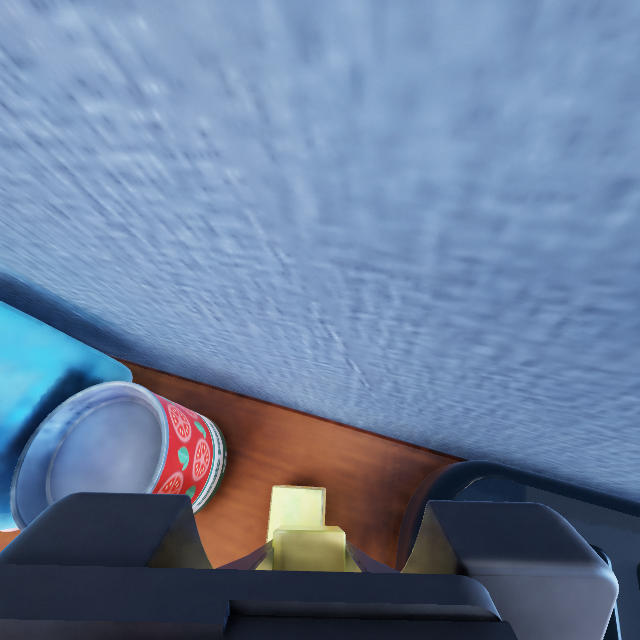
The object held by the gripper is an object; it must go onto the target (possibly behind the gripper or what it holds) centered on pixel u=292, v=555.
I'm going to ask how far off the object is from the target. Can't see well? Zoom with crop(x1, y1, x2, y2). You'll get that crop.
crop(150, 370, 420, 640)
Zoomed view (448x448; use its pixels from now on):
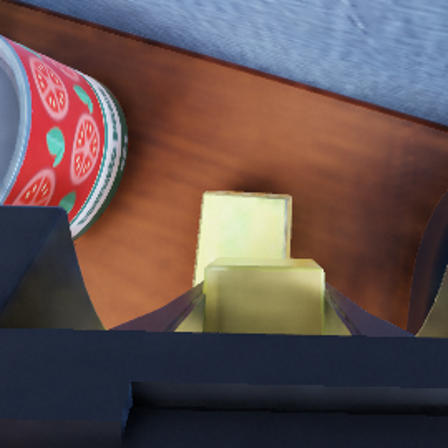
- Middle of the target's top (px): [236, 307]
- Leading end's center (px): [264, 325]
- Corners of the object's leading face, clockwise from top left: [215, 257], [314, 257], [318, 401], [207, 402]
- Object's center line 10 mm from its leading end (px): [263, 332]
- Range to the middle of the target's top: 19.4 cm
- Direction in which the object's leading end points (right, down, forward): [-0.02, 0.52, 0.85]
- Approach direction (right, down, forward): [0.07, 0.48, 0.88]
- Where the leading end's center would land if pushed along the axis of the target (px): [269, 311]
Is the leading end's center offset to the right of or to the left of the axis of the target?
Right
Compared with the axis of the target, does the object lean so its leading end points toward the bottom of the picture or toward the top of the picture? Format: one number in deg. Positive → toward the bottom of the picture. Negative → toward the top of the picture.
2.9
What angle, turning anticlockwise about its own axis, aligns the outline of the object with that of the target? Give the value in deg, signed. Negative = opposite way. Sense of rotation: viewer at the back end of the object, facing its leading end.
-2.8
